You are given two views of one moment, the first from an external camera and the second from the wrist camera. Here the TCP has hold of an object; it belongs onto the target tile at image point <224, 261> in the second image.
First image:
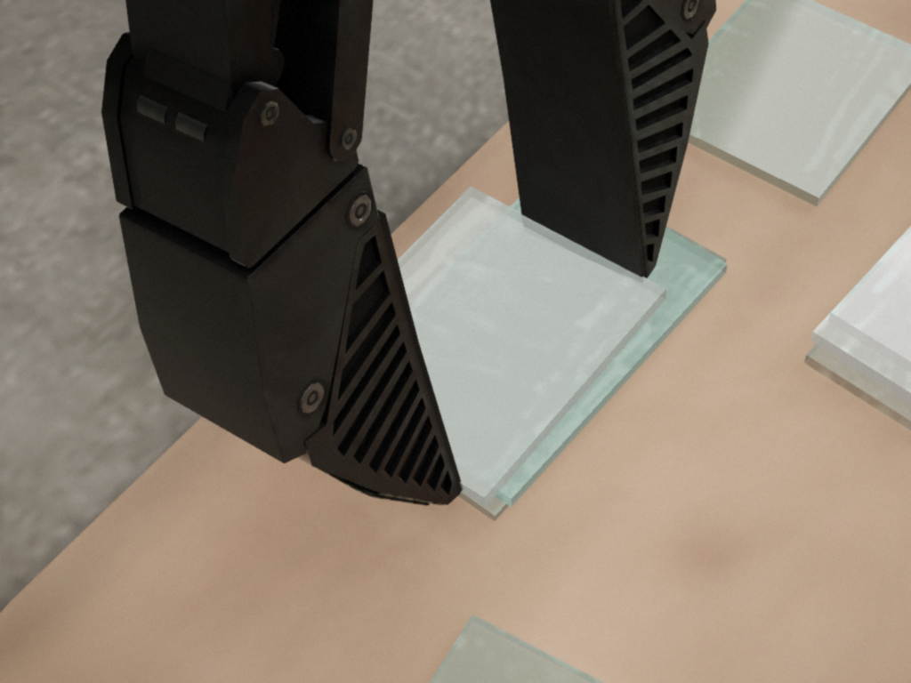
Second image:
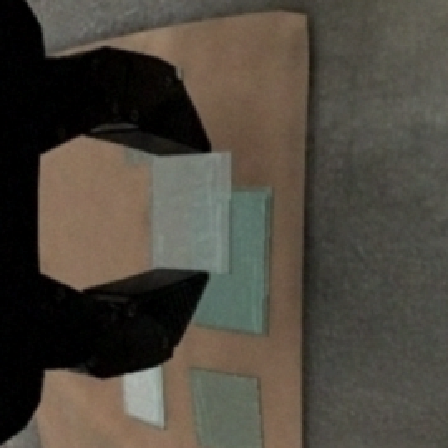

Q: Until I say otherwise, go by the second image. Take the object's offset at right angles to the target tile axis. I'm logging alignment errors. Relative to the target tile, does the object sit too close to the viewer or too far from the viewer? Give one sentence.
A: It sits too far from the viewer.
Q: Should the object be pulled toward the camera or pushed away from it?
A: pulled
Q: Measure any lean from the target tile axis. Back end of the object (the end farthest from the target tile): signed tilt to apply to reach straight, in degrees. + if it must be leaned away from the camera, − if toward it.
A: 3.5°
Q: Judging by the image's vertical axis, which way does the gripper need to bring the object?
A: Down
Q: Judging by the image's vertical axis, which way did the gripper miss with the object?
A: Up
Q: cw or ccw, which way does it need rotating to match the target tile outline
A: cw
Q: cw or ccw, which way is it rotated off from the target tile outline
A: ccw
